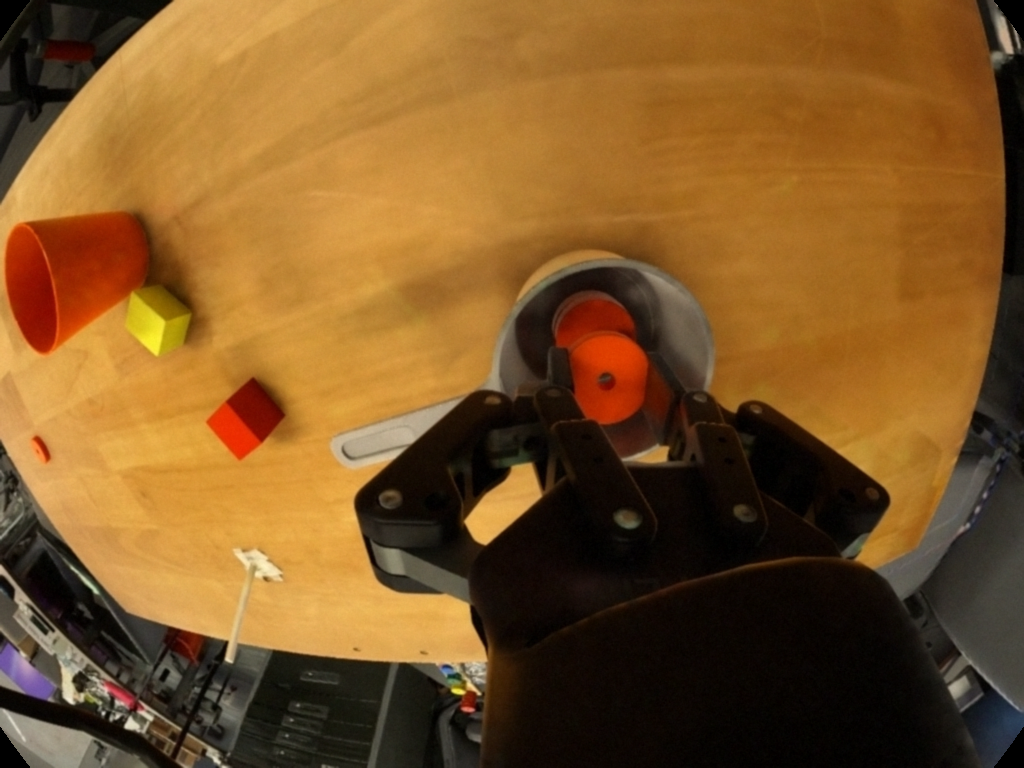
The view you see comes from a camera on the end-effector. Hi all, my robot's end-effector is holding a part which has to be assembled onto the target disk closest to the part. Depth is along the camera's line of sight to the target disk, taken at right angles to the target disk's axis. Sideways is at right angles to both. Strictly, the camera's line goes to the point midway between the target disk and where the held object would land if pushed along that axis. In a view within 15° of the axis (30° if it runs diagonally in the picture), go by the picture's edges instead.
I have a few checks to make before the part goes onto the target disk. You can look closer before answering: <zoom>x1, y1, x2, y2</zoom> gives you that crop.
<zoom>500, 270, 670, 440</zoom>
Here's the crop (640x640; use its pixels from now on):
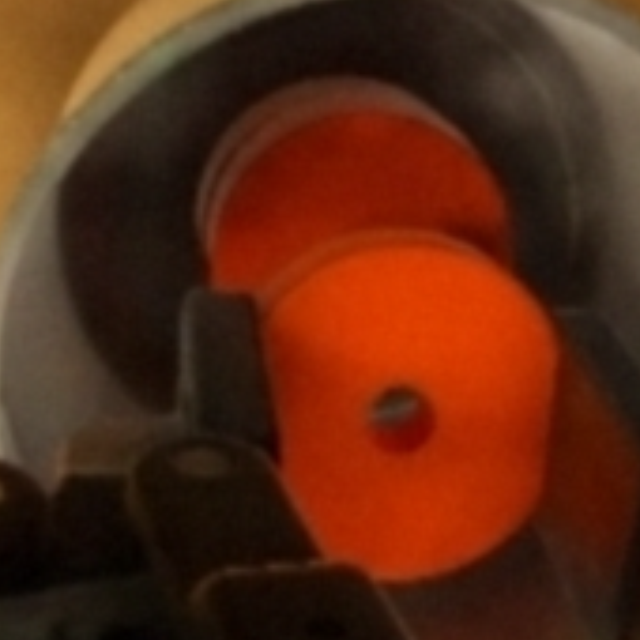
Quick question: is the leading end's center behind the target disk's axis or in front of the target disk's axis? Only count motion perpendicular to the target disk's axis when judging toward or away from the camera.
Behind
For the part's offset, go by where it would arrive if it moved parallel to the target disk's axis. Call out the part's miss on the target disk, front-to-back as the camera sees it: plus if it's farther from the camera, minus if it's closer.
+7 mm
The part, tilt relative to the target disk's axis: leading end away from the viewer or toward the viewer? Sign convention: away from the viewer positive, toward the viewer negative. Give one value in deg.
+10
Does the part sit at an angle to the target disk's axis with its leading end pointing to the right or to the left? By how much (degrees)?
Left, 5 degrees
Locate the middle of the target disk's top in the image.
(365, 261)
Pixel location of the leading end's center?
(387, 392)
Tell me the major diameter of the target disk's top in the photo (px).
306 px
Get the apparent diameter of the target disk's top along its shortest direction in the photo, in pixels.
282 px
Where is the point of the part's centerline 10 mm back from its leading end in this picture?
(404, 416)
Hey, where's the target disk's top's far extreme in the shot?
(414, 389)
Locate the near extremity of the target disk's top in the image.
(310, 123)
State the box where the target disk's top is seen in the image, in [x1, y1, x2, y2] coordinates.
[214, 114, 512, 397]
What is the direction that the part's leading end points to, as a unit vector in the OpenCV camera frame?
[0.02, -0.28, 0.96]
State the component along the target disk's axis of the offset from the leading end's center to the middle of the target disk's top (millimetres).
21 mm
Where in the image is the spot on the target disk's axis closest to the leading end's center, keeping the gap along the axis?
(393, 329)
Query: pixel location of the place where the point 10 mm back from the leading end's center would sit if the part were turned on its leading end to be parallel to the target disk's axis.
(402, 433)
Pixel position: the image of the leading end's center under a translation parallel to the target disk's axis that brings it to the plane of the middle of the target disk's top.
(360, 318)
